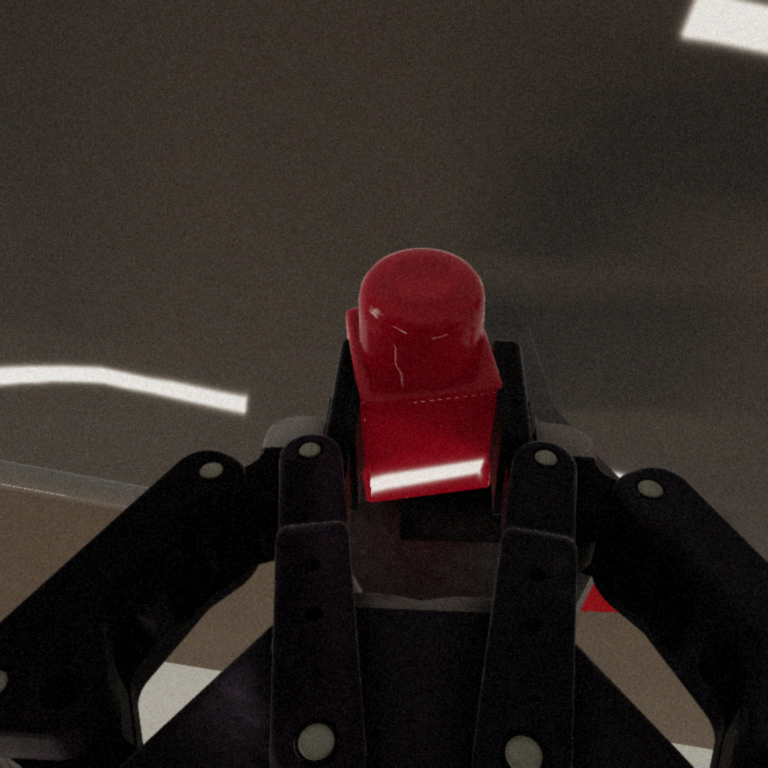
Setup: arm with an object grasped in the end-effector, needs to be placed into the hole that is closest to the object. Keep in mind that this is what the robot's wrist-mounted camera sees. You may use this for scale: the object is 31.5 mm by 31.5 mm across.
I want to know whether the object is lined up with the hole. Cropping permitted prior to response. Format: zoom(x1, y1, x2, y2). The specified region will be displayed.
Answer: zoom(210, 230, 620, 640)
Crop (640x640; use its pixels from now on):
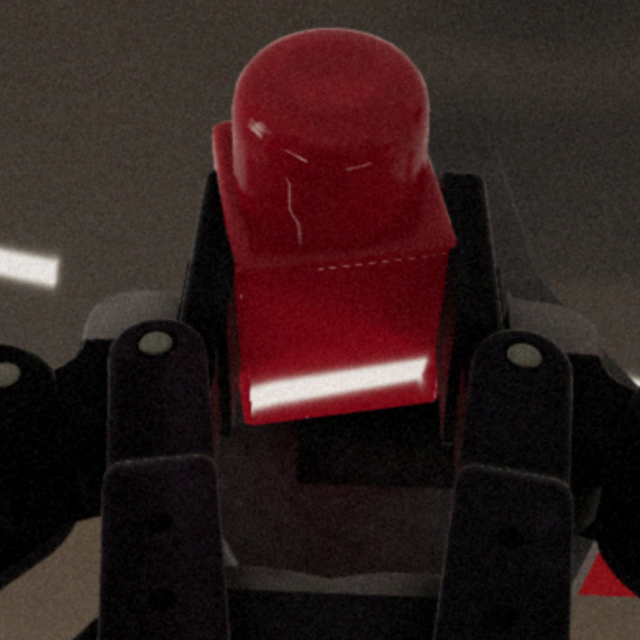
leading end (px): [326, 336]
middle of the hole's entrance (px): [397, 399]
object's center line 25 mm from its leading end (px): [328, 237]
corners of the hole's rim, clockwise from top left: [302, 318], [489, 323], [506, 490], [295, 483]
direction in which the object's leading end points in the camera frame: [0.02, 0.67, 0.74]
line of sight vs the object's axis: 37°
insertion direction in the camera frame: [0.02, 0.67, 0.74]
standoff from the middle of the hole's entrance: 14.7 mm
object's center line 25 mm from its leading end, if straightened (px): [328, 237]
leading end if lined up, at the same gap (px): [403, 349]
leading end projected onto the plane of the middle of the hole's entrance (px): [324, 386]
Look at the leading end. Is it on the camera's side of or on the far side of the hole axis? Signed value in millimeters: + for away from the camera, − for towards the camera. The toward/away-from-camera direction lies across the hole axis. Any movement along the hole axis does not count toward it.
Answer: 1.4
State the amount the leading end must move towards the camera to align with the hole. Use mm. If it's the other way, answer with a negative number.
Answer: 1.4
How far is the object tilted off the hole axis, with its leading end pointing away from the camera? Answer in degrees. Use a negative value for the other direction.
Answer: 0
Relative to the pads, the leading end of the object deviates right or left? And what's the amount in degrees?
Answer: 0°
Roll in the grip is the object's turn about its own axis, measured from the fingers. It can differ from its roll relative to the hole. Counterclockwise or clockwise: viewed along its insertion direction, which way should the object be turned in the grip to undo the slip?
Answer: It should be turned clockwise in the grip.
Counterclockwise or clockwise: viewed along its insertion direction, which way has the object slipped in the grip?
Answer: It has slipped counterclockwise in the grip.
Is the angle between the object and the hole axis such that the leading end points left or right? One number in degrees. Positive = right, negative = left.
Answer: 0
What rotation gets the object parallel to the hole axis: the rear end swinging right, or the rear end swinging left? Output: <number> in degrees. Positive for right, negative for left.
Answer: 0
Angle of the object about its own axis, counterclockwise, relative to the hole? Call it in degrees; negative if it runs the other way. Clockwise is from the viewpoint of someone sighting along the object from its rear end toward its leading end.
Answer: 11
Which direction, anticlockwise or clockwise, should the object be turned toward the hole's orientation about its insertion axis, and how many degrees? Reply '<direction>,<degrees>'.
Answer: clockwise,11
